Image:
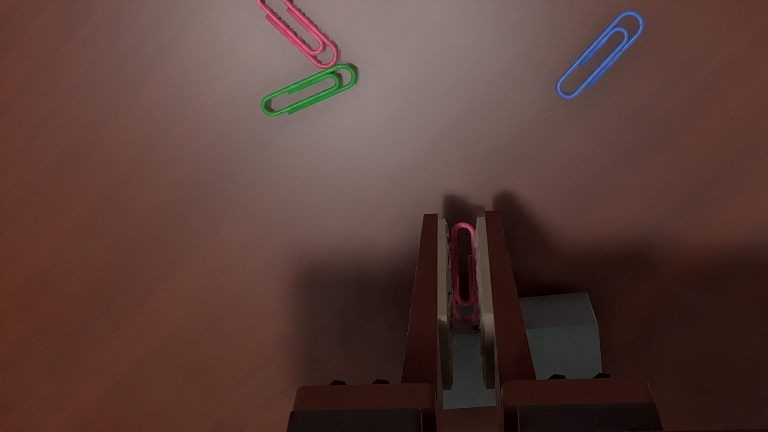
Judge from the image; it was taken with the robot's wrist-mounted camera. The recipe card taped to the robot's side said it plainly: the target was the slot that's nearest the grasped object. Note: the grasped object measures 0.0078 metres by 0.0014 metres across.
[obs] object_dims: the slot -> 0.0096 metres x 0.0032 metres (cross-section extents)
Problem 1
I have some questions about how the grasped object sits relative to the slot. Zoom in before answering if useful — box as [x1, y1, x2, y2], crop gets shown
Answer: [390, 210, 560, 380]
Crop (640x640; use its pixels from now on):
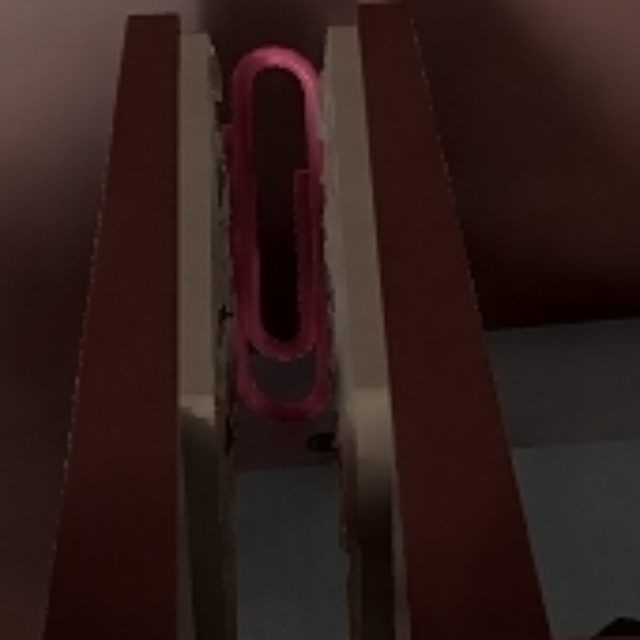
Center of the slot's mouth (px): [377, 437]
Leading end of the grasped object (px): [285, 422]
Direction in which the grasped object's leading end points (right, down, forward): [0.07, 0.96, 0.29]
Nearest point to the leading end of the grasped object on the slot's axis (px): [376, 423]
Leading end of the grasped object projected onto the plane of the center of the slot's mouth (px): [287, 435]
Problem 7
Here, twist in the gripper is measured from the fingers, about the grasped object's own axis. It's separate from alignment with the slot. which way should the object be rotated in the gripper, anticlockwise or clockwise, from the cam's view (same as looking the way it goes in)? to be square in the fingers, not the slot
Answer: anticlockwise
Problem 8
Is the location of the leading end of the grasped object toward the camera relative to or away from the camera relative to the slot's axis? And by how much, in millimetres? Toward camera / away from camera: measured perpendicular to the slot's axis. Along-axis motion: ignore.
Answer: Away, 2.0 mm
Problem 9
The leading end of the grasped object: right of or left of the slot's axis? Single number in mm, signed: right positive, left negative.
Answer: -6.3
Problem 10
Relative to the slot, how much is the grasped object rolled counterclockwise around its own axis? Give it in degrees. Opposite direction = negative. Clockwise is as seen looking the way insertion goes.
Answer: -15
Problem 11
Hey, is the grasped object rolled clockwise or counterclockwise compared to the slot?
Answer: Clockwise
